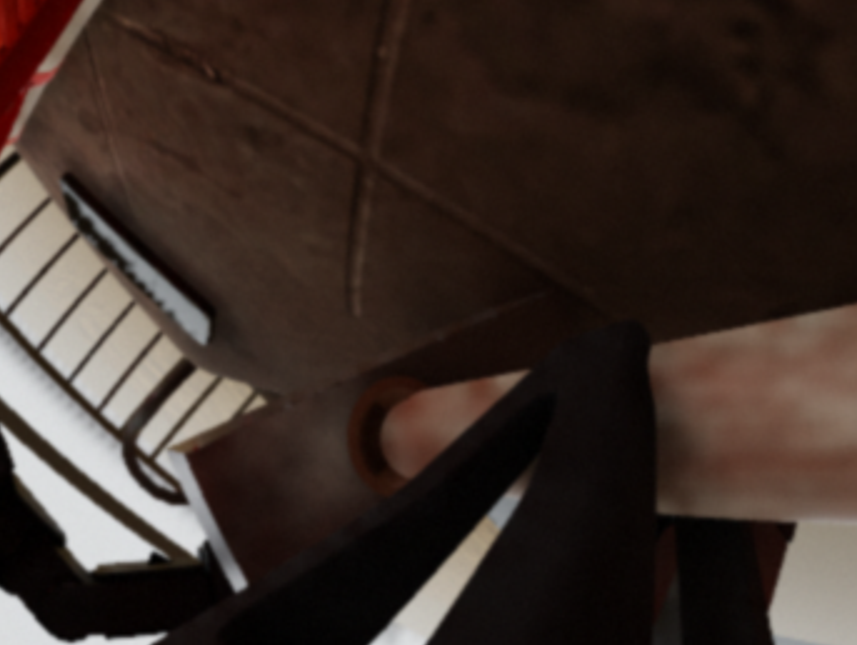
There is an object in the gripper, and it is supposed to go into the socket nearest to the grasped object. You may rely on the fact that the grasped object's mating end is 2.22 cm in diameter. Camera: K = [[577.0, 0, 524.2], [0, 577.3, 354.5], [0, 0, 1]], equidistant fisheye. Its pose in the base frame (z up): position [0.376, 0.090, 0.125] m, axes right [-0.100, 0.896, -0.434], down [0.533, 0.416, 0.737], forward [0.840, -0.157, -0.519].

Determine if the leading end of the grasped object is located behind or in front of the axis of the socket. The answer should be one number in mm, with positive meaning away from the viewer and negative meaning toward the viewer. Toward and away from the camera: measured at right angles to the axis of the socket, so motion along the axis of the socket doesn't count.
1.7
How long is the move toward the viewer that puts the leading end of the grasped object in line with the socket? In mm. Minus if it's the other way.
1.7
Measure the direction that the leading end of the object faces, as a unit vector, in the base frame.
[0.79, -0.61, -0.05]
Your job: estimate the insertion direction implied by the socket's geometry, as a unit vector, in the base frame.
[0.75, -0.66, 0.00]
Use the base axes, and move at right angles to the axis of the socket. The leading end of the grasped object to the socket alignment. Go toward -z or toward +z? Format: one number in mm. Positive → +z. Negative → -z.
1.0
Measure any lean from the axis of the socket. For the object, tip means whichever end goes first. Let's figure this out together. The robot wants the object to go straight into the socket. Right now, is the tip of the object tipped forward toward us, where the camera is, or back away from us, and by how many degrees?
Back away from us, 4 degrees.
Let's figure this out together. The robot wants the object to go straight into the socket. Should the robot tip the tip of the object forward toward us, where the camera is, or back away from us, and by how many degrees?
Forward toward us, 4 degrees.
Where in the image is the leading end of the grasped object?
(415, 438)
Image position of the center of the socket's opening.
(403, 437)
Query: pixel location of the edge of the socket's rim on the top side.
(402, 388)
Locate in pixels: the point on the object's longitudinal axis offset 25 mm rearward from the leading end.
(470, 437)
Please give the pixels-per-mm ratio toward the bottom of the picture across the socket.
4.1
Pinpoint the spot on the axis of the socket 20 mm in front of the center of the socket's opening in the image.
(450, 437)
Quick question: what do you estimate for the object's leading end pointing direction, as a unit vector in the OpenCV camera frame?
[-0.61, 0.13, 0.78]
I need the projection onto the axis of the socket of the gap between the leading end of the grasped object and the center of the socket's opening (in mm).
2.7
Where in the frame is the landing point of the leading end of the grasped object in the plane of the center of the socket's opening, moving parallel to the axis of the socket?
(409, 438)
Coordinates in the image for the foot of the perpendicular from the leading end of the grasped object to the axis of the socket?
(408, 437)
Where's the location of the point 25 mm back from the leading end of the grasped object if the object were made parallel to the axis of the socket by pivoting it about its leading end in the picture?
(478, 437)
